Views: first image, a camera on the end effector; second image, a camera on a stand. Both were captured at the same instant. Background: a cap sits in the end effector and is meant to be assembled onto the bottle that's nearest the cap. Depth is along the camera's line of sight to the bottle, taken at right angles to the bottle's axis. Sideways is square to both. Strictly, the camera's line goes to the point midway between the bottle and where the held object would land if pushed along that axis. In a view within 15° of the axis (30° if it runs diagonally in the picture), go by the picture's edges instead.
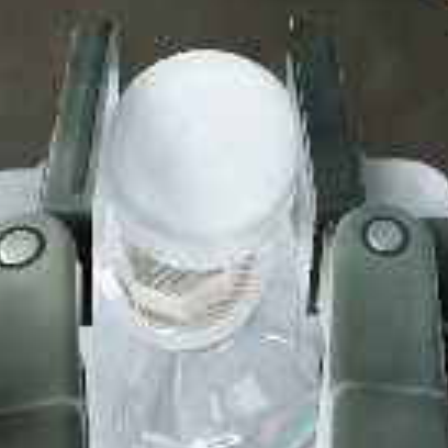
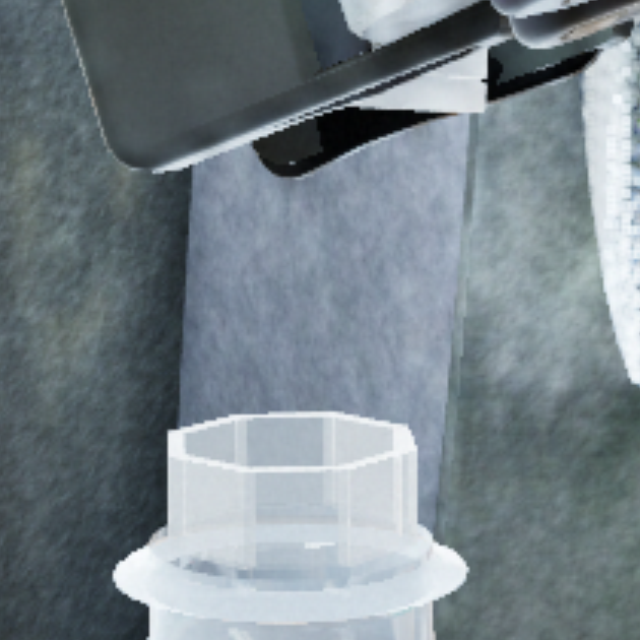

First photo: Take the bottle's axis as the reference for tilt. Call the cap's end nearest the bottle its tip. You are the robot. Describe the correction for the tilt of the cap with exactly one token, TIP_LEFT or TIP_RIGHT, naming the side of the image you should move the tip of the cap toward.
TIP_RIGHT
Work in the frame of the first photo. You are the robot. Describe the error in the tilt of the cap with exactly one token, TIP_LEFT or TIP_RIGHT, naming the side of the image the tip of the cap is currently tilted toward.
TIP_LEFT
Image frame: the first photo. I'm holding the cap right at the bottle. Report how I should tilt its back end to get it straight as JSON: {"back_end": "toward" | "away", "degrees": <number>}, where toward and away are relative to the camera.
{"back_end": "away", "degrees": 3}
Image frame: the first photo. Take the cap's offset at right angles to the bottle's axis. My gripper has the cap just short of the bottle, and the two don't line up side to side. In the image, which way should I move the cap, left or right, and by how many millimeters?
Left, 7.0 mm
